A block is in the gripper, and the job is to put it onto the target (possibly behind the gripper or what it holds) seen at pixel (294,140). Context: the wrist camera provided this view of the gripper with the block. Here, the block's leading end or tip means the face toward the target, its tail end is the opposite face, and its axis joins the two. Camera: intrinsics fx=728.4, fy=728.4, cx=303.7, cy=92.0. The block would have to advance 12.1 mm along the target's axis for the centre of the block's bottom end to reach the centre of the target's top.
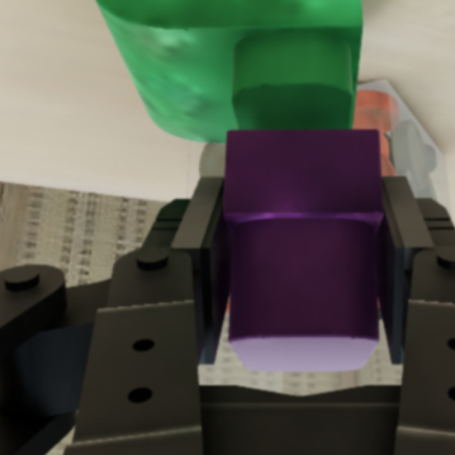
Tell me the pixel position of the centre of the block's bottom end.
(303, 182)

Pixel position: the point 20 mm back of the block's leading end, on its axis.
(303, 266)

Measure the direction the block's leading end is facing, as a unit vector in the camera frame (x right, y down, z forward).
[-0.01, -0.89, 0.45]

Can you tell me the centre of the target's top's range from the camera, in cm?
18.1 cm

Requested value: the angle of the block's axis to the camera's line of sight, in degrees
71

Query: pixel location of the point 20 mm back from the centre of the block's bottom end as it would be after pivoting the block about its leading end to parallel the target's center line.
(304, 266)

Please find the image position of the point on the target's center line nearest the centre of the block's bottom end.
(295, 186)

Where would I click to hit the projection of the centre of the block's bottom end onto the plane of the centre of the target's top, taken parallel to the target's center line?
(302, 135)

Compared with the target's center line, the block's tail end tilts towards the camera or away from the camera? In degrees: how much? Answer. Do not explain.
1° away

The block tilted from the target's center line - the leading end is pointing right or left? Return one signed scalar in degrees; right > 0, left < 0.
1

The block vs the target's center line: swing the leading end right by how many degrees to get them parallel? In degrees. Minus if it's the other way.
-1

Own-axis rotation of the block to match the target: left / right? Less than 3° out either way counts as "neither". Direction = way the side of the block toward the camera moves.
neither

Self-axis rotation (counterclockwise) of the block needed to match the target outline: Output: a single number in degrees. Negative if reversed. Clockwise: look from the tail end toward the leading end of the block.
1

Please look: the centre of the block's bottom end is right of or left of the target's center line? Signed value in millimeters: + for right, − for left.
1.9

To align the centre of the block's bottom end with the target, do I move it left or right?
left

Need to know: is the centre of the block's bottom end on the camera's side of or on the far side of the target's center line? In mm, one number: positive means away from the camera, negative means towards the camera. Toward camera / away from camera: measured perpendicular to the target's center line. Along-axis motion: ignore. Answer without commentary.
-3.0
